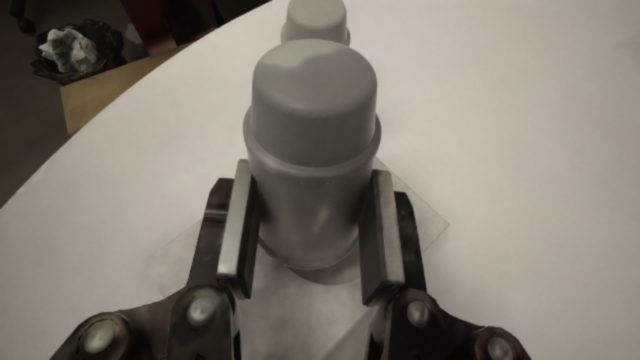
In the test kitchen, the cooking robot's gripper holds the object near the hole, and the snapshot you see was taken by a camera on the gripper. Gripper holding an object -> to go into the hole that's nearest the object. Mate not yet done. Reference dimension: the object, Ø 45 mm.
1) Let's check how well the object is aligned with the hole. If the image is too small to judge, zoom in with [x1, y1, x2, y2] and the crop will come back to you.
[180, 0, 530, 350]
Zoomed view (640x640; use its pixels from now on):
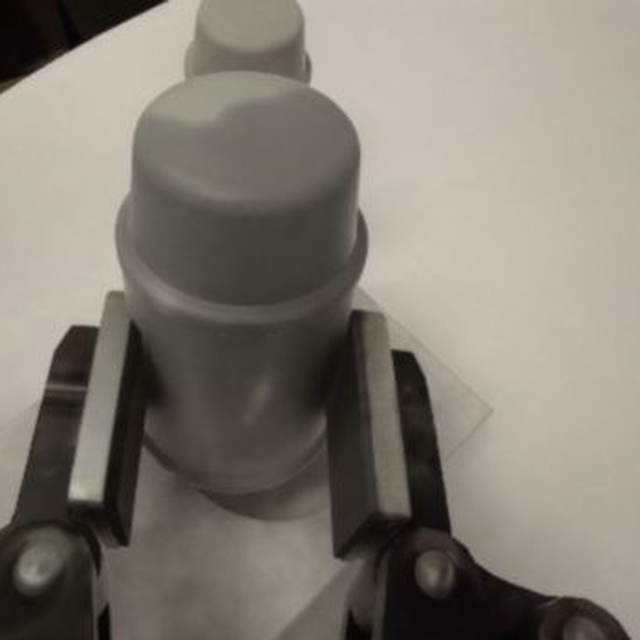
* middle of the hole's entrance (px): (273, 408)
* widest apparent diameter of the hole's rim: 217 px
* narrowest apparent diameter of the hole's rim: 207 px
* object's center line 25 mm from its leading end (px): (238, 330)
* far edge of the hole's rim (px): (288, 313)
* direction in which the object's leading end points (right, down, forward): [-0.07, 0.59, 0.81]
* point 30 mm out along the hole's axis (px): (287, 357)
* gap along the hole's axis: 5.8 mm
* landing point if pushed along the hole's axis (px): (232, 404)
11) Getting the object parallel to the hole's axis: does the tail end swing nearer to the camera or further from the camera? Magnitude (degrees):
10.3° nearer
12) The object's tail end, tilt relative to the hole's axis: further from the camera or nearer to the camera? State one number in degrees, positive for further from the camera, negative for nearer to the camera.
10.3
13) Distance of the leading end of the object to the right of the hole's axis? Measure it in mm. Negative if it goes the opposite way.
-9.4
